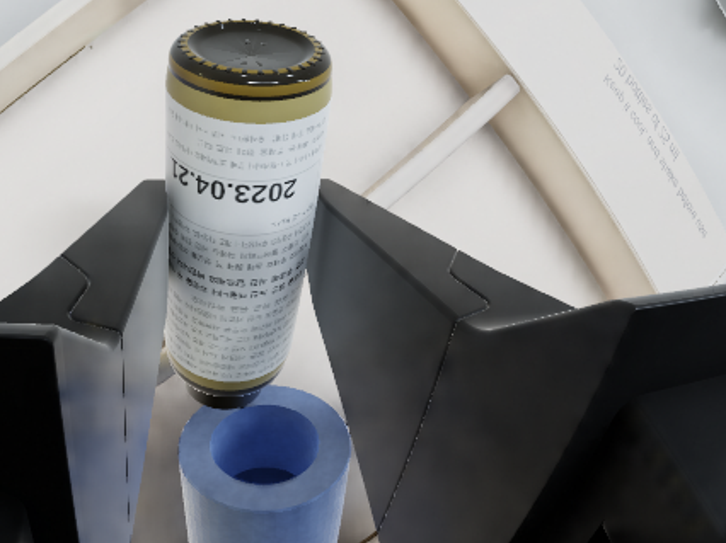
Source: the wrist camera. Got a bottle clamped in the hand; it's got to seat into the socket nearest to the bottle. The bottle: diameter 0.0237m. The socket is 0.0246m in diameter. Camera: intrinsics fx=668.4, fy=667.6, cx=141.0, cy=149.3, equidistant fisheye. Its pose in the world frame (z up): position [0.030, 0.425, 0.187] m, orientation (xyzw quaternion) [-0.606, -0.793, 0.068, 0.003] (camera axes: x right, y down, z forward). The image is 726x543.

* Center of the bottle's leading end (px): [223, 377]
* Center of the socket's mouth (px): [264, 442]
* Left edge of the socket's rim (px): [209, 444]
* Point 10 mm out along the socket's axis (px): [264, 412]
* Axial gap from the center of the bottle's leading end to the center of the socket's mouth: 24.4 mm
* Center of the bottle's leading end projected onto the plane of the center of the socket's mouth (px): [227, 455]
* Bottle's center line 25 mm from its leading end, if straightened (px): [217, 275]
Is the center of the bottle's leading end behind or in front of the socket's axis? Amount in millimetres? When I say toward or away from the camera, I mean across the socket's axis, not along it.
In front, 3.6 mm
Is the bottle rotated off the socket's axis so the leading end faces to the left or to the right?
Left
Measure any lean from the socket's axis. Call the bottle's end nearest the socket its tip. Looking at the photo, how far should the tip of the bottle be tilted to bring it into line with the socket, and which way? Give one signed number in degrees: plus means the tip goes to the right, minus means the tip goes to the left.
6°
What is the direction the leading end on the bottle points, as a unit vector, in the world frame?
[0.77, 0.18, -0.61]
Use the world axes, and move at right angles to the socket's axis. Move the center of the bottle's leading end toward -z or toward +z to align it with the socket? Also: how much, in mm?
-z, 2.5 mm
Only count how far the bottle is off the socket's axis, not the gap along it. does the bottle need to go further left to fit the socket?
no
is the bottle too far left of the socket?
yes
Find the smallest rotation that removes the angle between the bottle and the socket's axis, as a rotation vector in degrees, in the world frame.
[5, -6, 5]
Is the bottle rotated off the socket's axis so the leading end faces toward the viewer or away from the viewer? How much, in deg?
Away, 7°
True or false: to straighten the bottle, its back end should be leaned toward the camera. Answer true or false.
false
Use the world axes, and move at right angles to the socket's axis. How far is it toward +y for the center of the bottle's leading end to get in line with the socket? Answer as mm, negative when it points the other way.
+7.5
